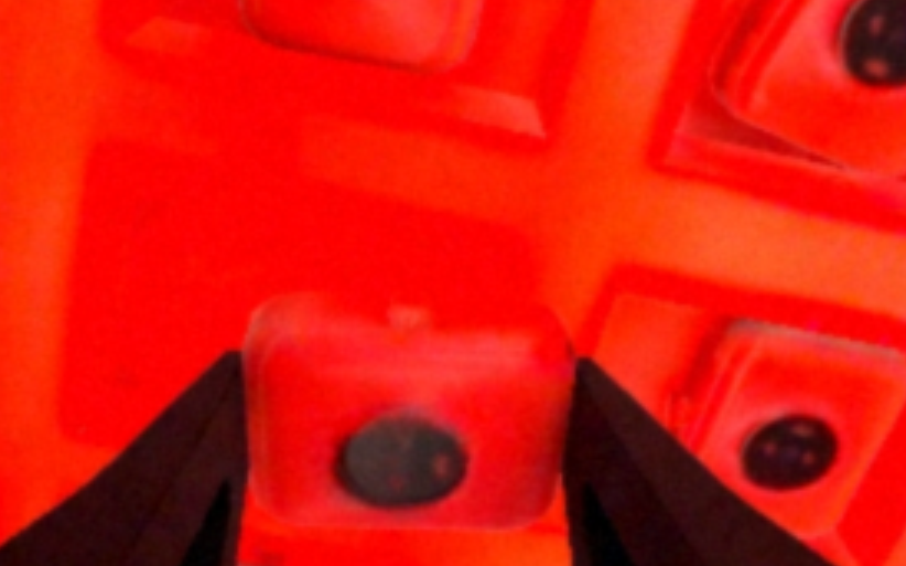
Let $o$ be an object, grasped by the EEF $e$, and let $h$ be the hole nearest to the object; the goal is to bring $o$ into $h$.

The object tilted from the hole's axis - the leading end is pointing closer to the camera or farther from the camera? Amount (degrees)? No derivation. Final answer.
4° closer
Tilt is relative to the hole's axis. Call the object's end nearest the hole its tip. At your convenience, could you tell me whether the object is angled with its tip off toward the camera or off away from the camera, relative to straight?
Toward
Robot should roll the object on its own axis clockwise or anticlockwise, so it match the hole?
clockwise
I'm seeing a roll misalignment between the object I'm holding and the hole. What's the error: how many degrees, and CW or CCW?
11° CCW
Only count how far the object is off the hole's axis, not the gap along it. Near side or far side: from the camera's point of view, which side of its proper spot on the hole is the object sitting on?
Near side
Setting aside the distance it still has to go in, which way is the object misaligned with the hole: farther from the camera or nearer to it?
Nearer
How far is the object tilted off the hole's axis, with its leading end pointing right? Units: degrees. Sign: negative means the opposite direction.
-2
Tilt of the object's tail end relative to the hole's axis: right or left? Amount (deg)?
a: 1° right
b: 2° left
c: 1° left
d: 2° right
d
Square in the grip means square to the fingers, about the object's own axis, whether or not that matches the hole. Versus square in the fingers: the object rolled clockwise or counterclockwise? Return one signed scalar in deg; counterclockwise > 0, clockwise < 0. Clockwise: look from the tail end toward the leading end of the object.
-1
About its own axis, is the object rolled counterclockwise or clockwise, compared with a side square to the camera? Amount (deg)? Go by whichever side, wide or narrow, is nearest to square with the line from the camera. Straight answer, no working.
2° clockwise
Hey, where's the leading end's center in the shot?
[406, 392]
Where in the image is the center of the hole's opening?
[285, 355]
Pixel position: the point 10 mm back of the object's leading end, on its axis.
[406, 453]
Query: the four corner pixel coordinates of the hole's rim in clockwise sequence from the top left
[105, 180], [512, 266], [438, 504], [78, 435]
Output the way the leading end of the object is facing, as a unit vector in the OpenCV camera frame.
[0.00, -0.42, 0.91]
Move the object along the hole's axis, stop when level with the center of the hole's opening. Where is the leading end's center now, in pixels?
[410, 312]
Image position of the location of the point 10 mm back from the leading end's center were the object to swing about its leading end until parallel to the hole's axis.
[404, 448]
